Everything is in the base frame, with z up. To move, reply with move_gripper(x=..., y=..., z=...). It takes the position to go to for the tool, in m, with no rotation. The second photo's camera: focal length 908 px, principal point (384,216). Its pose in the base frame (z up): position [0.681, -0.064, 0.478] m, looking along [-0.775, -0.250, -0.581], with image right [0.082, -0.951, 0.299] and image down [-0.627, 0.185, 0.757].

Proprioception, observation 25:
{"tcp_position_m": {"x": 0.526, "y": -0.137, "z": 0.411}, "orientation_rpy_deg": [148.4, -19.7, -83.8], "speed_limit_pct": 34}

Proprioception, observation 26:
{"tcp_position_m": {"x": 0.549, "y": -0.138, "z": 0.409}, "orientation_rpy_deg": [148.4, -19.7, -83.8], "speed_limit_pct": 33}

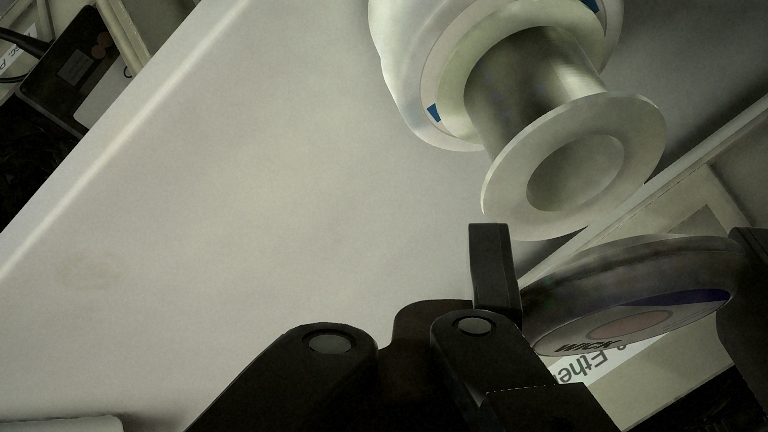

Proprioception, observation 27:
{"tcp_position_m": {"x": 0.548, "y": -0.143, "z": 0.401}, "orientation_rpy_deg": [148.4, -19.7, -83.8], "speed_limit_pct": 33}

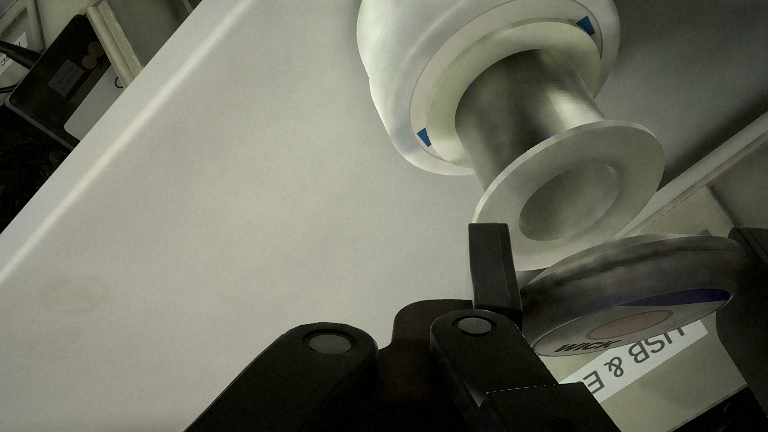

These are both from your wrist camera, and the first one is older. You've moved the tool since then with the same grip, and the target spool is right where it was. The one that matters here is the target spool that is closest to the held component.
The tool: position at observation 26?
{"x": 0.549, "y": -0.138, "z": 0.409}

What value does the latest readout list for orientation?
[148.4, -19.7, -83.8]
